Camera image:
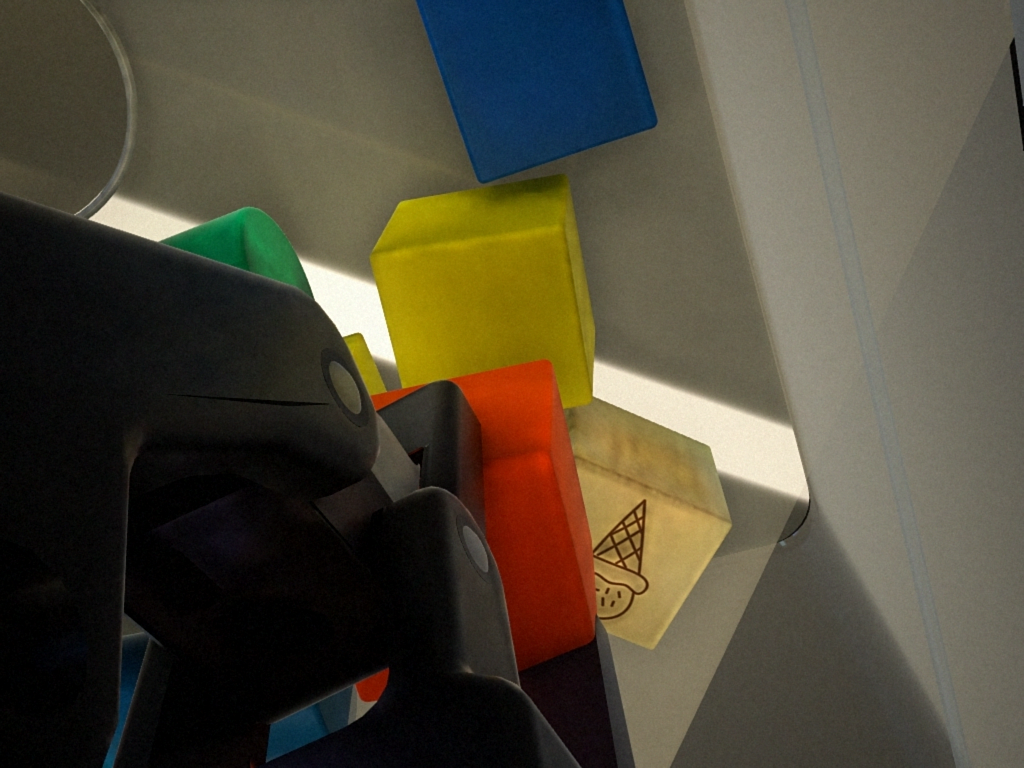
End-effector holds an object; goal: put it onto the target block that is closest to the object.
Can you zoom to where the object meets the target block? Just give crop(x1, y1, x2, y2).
crop(230, 160, 830, 760)
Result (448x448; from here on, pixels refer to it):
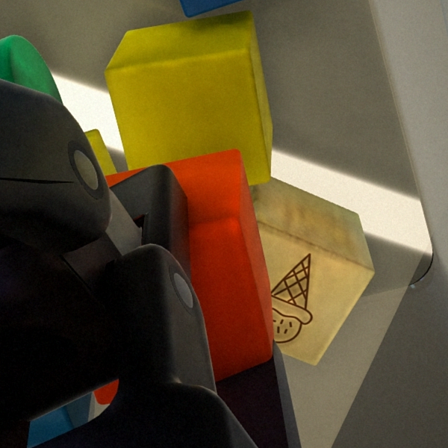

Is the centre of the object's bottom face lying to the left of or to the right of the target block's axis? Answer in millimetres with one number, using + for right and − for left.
-0.3

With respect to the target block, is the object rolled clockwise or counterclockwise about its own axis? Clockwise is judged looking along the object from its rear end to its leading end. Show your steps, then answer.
Across its leading end, its midline runs from x=96, y=248 to x=257, y=217
Matched to the target block, that would run from x=95, y=245 to x=257, y=221
So it's rolled about 3° counterclockwise
=> counterclockwise

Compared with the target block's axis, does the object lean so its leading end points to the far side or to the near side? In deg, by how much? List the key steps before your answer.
Leading end at x=175, y=233
10 mm back along its center line: x=171, y=261
If it were straight, that would be at x=172, y=261
The difference has a component of 0.1 px to the near side
At about 5.03 px/mm, that's 0.1 / 5.03 = 0.0 mm
Its rear end leans asin(0.0 / 10) = 0° that way
=> 0 degrees

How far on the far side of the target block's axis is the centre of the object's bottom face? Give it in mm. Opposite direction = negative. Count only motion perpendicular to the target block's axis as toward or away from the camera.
9.1

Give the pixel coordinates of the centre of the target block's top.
x=190, y=130

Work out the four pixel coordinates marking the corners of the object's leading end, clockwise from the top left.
x=73, y=179, x=239, y=145, x=273, y=284, x=117, y=313

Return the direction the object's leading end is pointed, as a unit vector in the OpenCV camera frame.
[0.03, -0.41, 0.91]

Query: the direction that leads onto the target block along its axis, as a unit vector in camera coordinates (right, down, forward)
[0.02, -0.42, 0.91]

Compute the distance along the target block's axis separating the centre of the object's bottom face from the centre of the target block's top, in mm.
27.6 mm

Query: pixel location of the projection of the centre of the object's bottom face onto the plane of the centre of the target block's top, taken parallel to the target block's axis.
x=183, y=169

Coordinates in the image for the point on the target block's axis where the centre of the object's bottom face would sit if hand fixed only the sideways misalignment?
x=182, y=188
